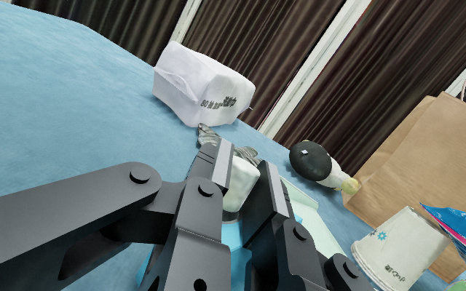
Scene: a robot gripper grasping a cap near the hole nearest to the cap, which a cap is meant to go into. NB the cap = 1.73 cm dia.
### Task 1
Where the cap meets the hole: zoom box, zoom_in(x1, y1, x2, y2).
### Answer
zoom_in(170, 150, 280, 260)
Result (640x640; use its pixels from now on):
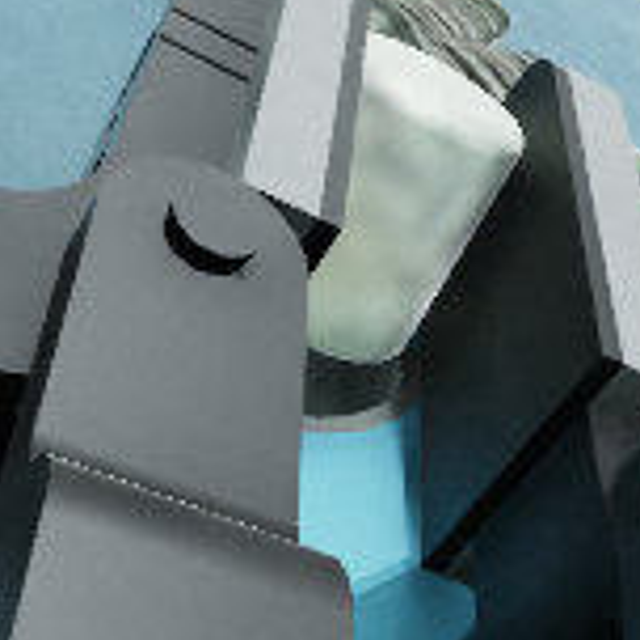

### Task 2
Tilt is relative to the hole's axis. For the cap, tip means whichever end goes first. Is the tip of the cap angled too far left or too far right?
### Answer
Too far left

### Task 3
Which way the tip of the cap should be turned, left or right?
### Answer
It should be turned to the right.

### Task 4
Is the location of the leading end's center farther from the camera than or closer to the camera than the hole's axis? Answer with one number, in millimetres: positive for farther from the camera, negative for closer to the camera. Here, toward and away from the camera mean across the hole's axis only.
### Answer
-0.5

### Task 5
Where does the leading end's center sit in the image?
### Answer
[310, 299]

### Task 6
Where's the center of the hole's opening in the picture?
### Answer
[297, 354]

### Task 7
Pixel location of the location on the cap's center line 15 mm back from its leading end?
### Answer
[397, 151]

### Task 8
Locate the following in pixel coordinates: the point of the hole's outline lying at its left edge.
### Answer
[193, 332]

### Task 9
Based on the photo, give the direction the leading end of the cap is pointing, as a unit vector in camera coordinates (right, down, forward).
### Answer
[-0.48, 0.85, 0.19]

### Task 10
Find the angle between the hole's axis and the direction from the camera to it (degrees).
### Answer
60

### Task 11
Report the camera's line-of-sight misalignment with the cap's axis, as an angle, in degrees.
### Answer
66

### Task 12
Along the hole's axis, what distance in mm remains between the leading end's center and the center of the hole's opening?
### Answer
5.5 mm

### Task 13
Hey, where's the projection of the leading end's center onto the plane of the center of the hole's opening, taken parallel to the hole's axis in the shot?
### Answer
[298, 357]

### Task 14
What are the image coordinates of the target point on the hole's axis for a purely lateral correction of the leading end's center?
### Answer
[309, 296]
